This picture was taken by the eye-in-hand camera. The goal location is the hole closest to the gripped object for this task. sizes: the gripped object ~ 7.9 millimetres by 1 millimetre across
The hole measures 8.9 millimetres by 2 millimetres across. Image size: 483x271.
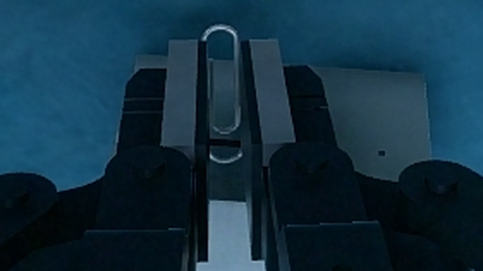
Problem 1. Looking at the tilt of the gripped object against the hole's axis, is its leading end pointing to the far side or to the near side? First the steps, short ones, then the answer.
If it were straight, the gripped object would be seen about 47° from end-on
It's seen about 59° from end-on
Its tail end leans 59 - 47 = 12° to the far side, so its leading end points to the near side
=> Near side
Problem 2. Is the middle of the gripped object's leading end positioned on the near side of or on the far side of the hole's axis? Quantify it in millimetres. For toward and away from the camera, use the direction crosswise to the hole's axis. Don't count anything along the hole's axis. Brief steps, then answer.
Leading end at (225, 162), hole at (225, 142)
Gap along the axis ≈ 2.1 mm
Pushed straight in, it lands at (225, 171)
Its miss has a component of 28.2 px to the near side
Scale that way ≈ 3.52 px/mm
Offset = 28.2 / 3.52 = 8.0 mm
=> 8.0 mm to the near side
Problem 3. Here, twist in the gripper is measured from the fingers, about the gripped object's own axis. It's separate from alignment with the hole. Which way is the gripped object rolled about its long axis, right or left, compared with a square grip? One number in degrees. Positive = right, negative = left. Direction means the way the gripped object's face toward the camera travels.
2
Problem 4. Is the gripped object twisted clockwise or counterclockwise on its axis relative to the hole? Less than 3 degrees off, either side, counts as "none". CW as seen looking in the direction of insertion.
Counterclockwise
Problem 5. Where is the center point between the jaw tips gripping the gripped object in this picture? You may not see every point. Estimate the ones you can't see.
(225, 105)
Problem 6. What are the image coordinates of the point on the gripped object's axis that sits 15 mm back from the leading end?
(224, 92)
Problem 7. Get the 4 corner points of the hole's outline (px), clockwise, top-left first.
(203, 138), (248, 141), (247, 147), (202, 144)
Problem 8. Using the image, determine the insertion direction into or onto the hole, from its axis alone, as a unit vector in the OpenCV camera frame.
[-0.07, 0.78, 0.62]
